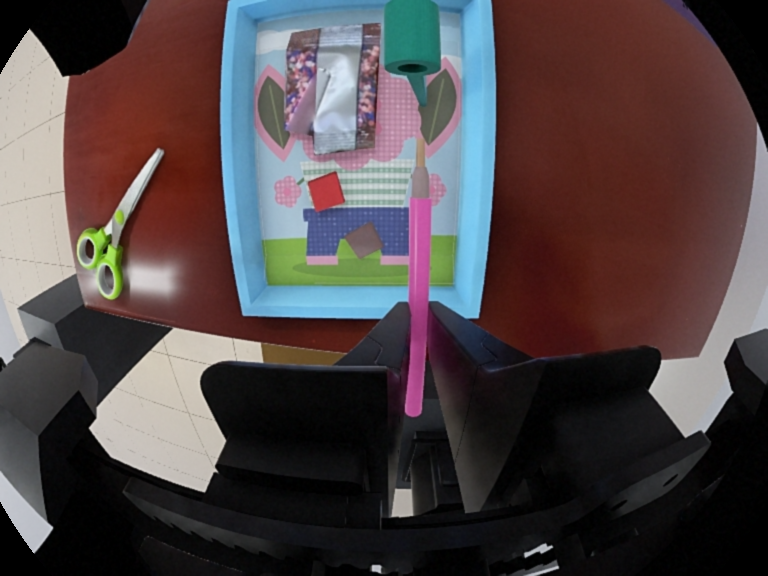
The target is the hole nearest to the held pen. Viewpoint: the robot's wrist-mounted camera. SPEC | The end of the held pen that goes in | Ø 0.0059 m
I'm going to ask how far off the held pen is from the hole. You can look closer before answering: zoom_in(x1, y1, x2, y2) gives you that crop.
zoom_in(270, 0, 510, 240)
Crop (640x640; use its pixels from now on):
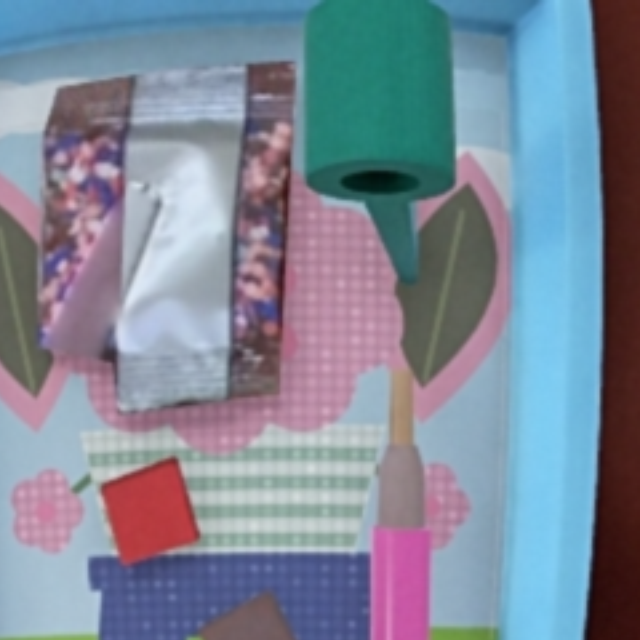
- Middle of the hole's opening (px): (380, 182)
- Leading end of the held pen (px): (401, 370)
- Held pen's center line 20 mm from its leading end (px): (401, 535)
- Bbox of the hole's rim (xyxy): [339, 170, 420, 194]
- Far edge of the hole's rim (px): (380, 194)
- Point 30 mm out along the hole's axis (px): (380, 428)
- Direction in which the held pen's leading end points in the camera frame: [-0.01, -0.93, -0.37]
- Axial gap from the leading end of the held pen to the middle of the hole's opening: 22.9 mm
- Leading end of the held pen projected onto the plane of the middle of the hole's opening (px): (400, 189)

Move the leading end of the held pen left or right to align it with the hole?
Left

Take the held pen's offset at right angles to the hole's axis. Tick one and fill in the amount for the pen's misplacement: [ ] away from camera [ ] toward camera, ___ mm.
Away from camera, 2.5 mm

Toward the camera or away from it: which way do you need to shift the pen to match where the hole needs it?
Toward
